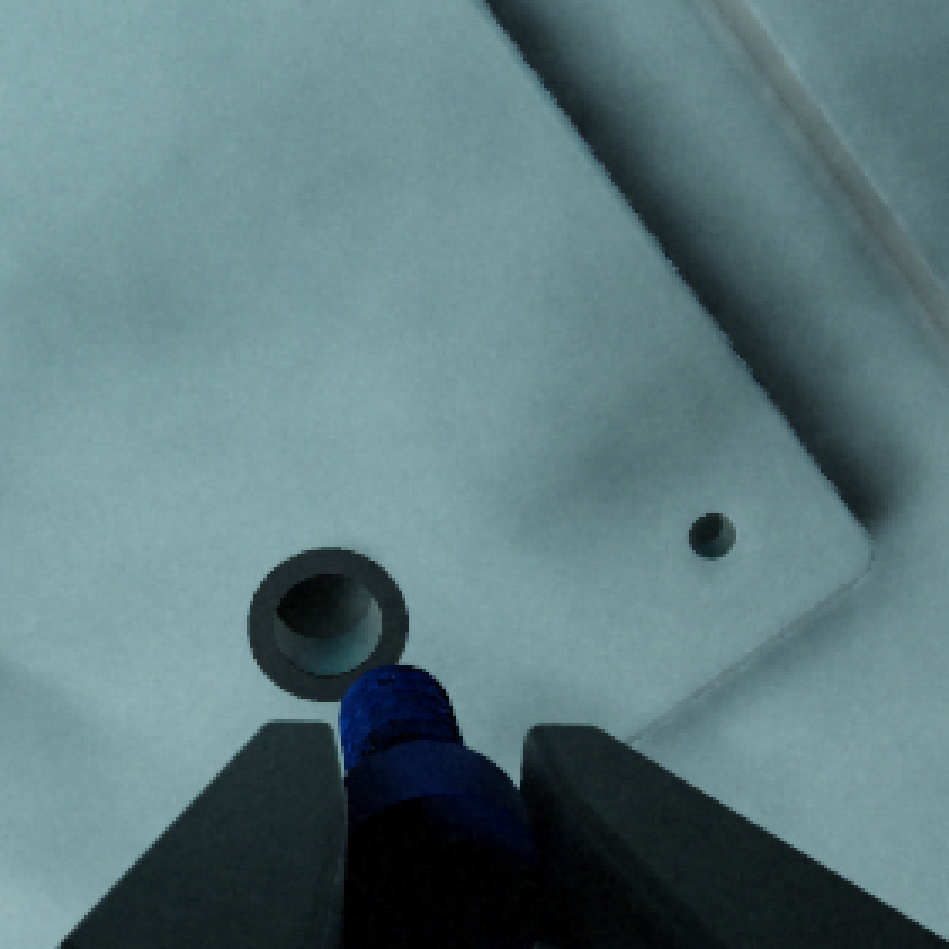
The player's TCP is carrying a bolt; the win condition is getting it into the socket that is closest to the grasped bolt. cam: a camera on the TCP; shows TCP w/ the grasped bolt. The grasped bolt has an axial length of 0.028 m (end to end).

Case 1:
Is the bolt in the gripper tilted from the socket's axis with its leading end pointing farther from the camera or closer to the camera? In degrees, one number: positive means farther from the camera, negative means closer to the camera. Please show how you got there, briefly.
Leading end at (394, 714)
20 mm back along its center line: (424, 834)
If it were straight, that would be at (423, 833)
The difference has a component of 1.0 px farther from the camera
At about 15.44 px/mm, that's 1.0 / 15.44 = 0.1 mm
Its back end leans asin(0.1 / 20) = 0° that way
=> 0

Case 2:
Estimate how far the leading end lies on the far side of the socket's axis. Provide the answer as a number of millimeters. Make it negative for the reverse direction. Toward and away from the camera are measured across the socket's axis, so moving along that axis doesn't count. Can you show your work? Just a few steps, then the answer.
Leading end at (394, 714), socket at (328, 626)
Gap along the axis ≈ 18.2 mm
Pushed straight in, it lands at (375, 634)
Its miss has a component of 17.4 px farther from the camera
Scale that way ≈ 11.77 px/mm
Offset = 17.4 / 11.77 = 1.5 mm
=> 1.5
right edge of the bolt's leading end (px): (450, 703)
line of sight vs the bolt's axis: 21°
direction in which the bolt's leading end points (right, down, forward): [-0.02, -0.21, 0.98]
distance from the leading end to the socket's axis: 3.9 mm
